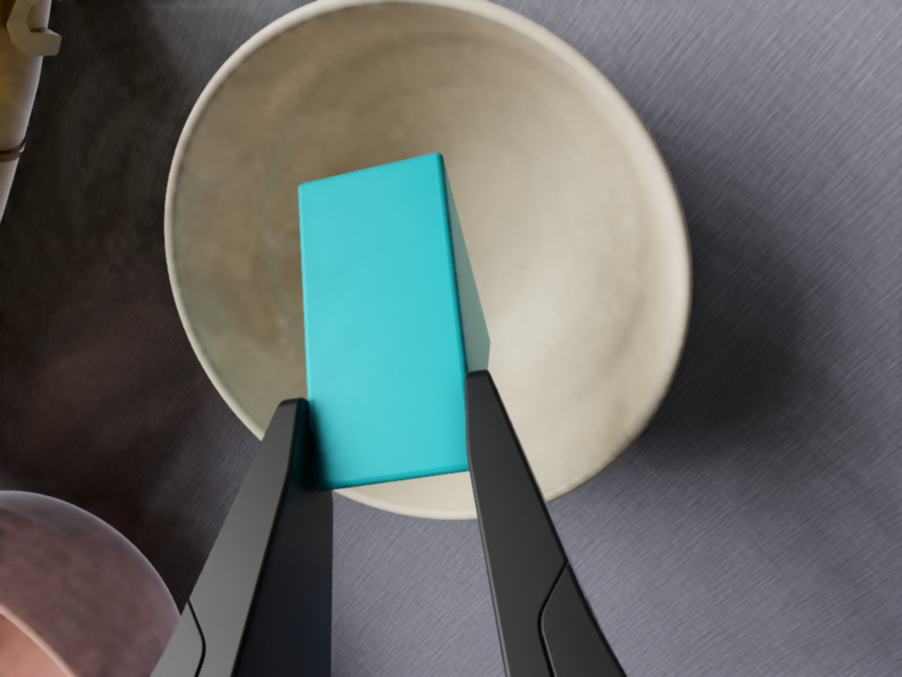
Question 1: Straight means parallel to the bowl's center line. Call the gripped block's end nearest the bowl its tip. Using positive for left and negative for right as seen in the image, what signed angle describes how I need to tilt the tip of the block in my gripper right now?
-10°
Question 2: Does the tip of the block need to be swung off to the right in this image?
Yes.
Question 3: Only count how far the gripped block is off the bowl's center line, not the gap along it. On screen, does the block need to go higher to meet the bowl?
No
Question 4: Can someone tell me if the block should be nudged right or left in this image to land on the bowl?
It should be nudged left.
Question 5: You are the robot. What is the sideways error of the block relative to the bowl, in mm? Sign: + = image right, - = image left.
+2.8 mm
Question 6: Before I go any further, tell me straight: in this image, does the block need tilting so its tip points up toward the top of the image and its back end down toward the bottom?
No
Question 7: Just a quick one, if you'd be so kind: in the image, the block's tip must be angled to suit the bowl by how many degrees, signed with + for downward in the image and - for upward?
+5°
